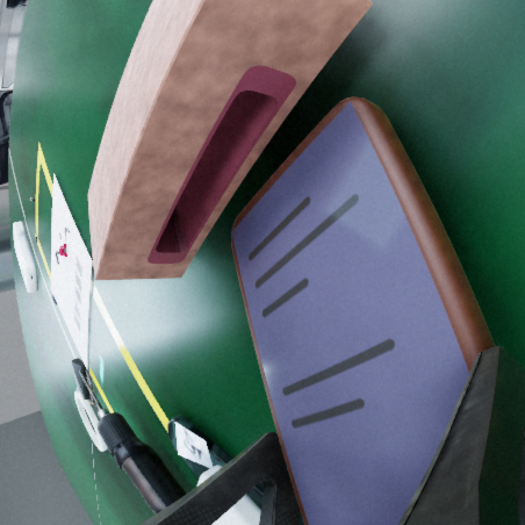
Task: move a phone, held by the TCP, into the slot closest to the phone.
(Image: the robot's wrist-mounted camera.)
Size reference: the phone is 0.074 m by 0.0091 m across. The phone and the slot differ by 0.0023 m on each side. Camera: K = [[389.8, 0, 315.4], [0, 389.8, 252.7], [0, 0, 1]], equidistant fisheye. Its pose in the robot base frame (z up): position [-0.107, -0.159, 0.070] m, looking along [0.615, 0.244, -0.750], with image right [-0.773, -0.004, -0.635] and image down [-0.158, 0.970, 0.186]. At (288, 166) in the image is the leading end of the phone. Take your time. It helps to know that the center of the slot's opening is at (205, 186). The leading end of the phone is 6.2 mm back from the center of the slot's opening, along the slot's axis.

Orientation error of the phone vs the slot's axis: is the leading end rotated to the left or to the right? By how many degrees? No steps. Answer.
6° right

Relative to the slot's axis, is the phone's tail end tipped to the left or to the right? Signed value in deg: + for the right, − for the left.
-6

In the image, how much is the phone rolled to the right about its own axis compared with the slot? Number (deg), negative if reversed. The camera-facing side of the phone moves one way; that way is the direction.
1

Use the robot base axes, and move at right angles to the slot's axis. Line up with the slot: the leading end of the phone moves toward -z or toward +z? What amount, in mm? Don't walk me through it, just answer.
19.3 mm +z

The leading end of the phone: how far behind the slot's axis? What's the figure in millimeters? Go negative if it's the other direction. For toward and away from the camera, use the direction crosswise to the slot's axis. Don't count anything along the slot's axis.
-1.6

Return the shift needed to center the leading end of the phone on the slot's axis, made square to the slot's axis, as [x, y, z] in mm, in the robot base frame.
[17.4, 10.4, 19.3]

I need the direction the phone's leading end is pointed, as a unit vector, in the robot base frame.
[0.60, -0.74, -0.29]

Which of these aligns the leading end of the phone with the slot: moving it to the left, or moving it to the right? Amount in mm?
27.9 mm left

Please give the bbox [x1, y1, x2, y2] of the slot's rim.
[153, 87, 281, 252]

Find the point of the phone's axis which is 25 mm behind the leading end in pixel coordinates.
(309, 232)

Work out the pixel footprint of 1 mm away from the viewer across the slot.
1.9

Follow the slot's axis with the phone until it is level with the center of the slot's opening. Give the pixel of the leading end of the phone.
(282, 153)
